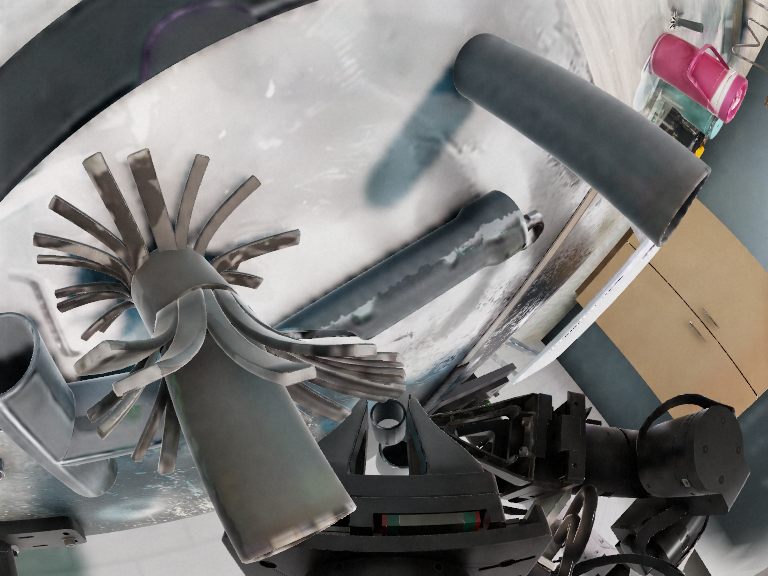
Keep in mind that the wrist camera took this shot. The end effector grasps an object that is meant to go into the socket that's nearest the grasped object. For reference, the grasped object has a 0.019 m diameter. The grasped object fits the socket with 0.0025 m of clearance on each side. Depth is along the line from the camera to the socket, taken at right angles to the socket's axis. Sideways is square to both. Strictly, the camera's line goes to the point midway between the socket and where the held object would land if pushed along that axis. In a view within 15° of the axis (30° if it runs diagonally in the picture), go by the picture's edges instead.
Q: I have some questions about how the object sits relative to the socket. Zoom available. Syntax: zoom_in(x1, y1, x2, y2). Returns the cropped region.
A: zoom_in(320, 380, 440, 500)
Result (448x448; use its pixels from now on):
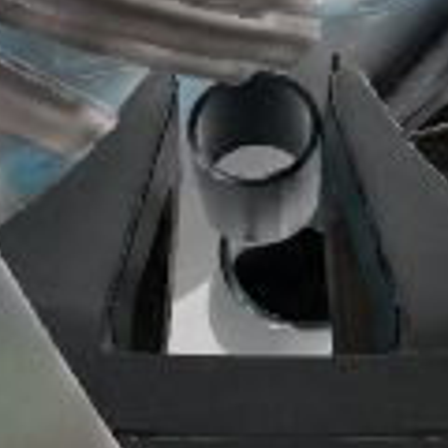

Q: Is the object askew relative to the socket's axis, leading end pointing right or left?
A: right

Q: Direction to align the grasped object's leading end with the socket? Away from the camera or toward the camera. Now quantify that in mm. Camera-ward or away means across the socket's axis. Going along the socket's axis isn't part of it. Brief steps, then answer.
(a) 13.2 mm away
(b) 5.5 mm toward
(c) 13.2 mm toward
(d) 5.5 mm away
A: Leading end at [257, 192], socket at [307, 248]
Gap along the axis ≈ 1.7 mm
Pushed straight in, it lands at [257, 195]
Its miss has a component of 33.3 px away from the camera
Scale that way ≈ 6.02 px/mm
Offset = 33.3 / 6.02 = 5.5 mm
Final answer: b

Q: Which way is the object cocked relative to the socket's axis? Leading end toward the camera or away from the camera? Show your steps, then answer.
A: Leading end at [257, 192]
20 mm back along its center line: [254, 138]
If it were straight, that would be at [267, 156]
The difference has a component of 13.2 px away from the camera
At about 6.51 px/mm, that's 13.2 / 6.51 = 2.0 mm
Its back end leans asin(2.0 / 20) = 6° that way, so its leading end points toward the camera
Final answer: toward
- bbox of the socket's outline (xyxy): [229, 175, 384, 322]
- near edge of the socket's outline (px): [282, 318]
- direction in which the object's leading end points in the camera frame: [0.04, 0.72, 0.69]
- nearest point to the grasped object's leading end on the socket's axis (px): [309, 245]
